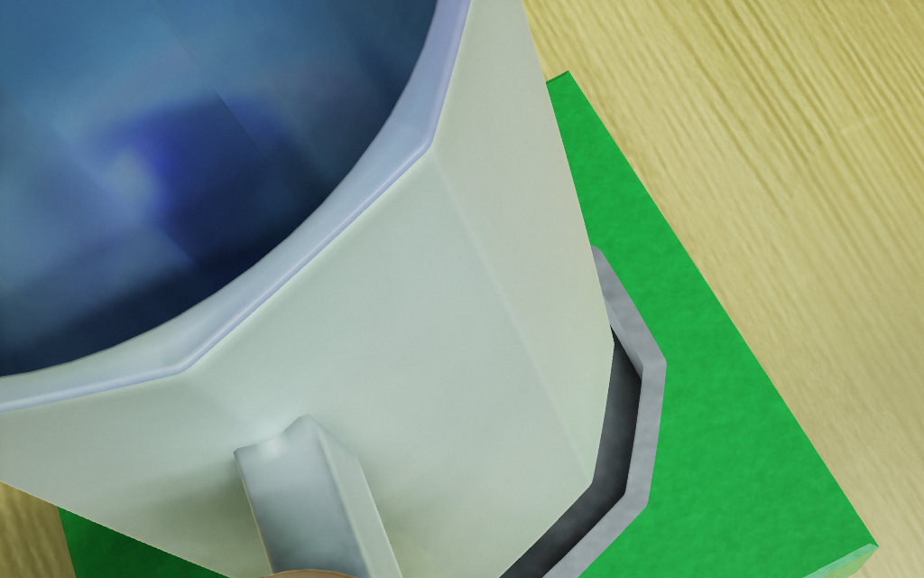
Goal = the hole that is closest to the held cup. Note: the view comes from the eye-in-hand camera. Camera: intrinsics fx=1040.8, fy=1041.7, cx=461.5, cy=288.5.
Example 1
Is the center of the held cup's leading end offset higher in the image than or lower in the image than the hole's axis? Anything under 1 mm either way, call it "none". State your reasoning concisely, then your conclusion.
Leading end at (391, 387), hole at (437, 401)
Gap along the axis ≈ 33.4 mm
Pushed straight in, it lands at (432, 438)
Its miss has a component of 37.1 px down in the image
Scale that way ≈ 4.55 px/mm
Offset = 37.1 / 4.55 = 8.2 mm
=> lower

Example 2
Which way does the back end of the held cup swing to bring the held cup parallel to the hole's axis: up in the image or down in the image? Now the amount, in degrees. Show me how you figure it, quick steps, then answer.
Leading end at (391, 387)
50 mm back along its center line: (284, 263)
If it were straight, that would be at (300, 271)
The difference has a component of 10.0 px up in the image
At about 6.5 px/mm, that's 10.0 / 6.5 = 1.5 mm
Its back end leans asin(1.5 / 50) = 2° that way, so its leading end points down in the image
=> 2 deg down

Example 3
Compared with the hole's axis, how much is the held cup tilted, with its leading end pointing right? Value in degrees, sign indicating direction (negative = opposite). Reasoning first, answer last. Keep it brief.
Leading end at (391, 387)
50 mm back along its center line: (284, 263)
If it were straight, that would be at (300, 271)
The difference has a component of 17.6 px left
At about 6.87 px/mm, that's 17.6 / 6.87 = 2.6 mm
Its back end leans asin(2.6 / 50) = 3° that way, so its leading end points right
=> +3

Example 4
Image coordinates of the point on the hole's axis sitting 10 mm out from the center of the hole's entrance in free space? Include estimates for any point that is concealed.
(427, 386)

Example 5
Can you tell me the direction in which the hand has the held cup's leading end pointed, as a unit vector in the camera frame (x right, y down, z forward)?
[0.24, 0.43, 0.87]
